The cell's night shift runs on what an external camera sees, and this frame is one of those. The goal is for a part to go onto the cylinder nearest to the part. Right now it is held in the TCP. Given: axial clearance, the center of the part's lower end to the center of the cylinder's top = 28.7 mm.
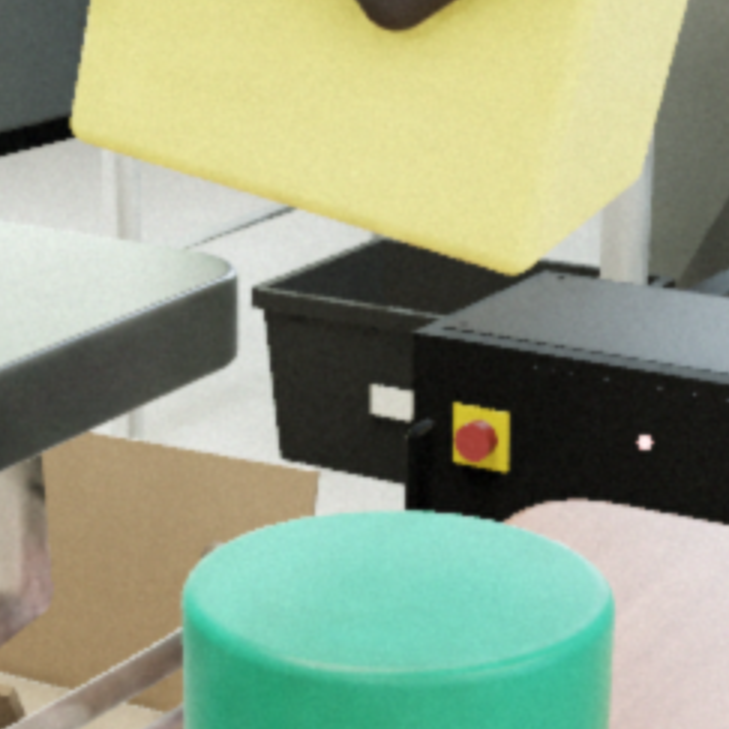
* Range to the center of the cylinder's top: 14.6 cm
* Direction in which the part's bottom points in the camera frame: [-0.18, 0.92, 0.34]

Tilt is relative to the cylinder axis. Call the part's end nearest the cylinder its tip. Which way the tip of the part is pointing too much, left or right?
It points too much to the left.
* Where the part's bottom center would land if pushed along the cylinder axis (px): (364, 575)

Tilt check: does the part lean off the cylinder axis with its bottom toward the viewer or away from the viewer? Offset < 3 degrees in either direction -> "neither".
Away

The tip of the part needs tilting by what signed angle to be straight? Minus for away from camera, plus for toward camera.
+4°
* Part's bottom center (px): (366, 165)

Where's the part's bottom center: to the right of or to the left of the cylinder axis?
Left

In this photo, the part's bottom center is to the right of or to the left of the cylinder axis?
Left
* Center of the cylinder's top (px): (397, 581)
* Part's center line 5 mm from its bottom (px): (382, 92)

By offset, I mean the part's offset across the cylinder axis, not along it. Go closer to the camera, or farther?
Closer.

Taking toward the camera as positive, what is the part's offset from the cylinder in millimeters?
-1.0 mm
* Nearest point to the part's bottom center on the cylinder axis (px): (401, 168)
